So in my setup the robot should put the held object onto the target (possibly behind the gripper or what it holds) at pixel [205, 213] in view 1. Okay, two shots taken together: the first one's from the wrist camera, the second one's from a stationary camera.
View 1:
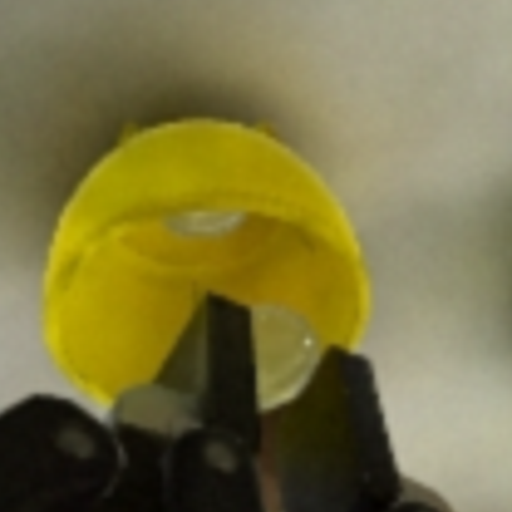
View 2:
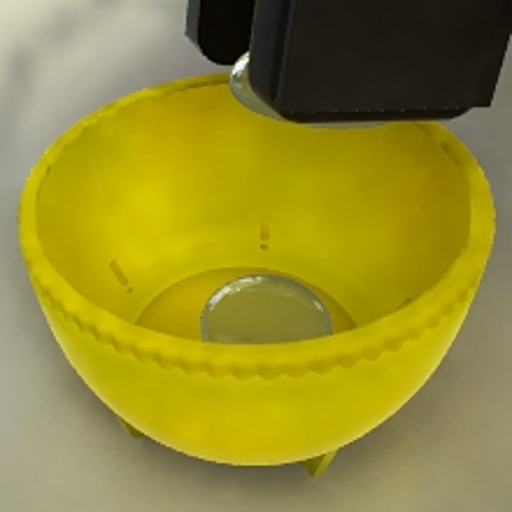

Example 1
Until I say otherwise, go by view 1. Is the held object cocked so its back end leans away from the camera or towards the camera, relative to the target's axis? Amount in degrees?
15 degrees towards

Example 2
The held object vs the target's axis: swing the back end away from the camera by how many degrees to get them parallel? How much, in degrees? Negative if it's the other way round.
15
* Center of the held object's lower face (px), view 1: [260, 349]
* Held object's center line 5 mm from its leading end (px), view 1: [262, 366]
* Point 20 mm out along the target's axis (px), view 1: [215, 287]
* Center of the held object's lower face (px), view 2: [316, 106]
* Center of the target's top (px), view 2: [266, 302]
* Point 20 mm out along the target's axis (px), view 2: [268, 198]
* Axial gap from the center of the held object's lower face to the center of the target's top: 36.2 mm
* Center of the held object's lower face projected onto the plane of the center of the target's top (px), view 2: [300, 321]
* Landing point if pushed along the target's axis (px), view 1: [237, 209]
